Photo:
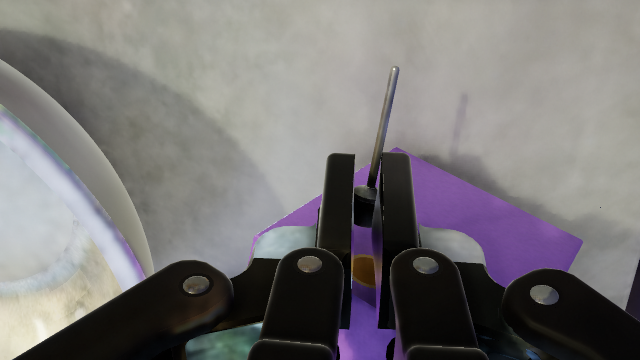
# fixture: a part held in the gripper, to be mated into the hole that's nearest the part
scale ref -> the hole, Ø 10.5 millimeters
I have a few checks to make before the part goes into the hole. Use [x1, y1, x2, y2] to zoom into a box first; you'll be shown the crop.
[240, 110, 470, 340]
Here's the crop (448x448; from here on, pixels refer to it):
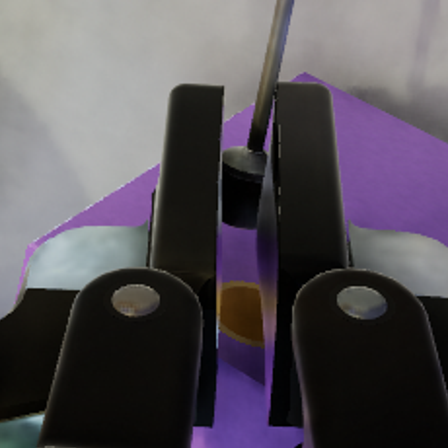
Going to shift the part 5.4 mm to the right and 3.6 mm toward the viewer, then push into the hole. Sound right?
No. Tilt the part's back end 6° to the right and 8° toward the viewer, pivoting on its leading end. Then make that move, and push it straight in.
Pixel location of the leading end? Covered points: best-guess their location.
(240, 218)
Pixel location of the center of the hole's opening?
(253, 313)
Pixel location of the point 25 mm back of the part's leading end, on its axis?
(280, 26)
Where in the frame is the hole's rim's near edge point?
(246, 338)
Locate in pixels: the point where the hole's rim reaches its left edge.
(213, 299)
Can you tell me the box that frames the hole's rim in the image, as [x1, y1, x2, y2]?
[213, 286, 294, 341]
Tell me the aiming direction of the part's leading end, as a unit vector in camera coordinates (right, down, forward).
[-0.16, 0.92, 0.36]
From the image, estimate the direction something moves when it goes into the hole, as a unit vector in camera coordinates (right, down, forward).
[-0.23, 0.84, 0.50]
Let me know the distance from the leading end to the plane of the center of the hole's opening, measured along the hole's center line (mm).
10.4 mm
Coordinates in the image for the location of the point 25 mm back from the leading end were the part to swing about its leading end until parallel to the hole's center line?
(298, 41)
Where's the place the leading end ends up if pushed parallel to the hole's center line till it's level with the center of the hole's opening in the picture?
(218, 283)
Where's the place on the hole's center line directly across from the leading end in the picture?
(276, 247)
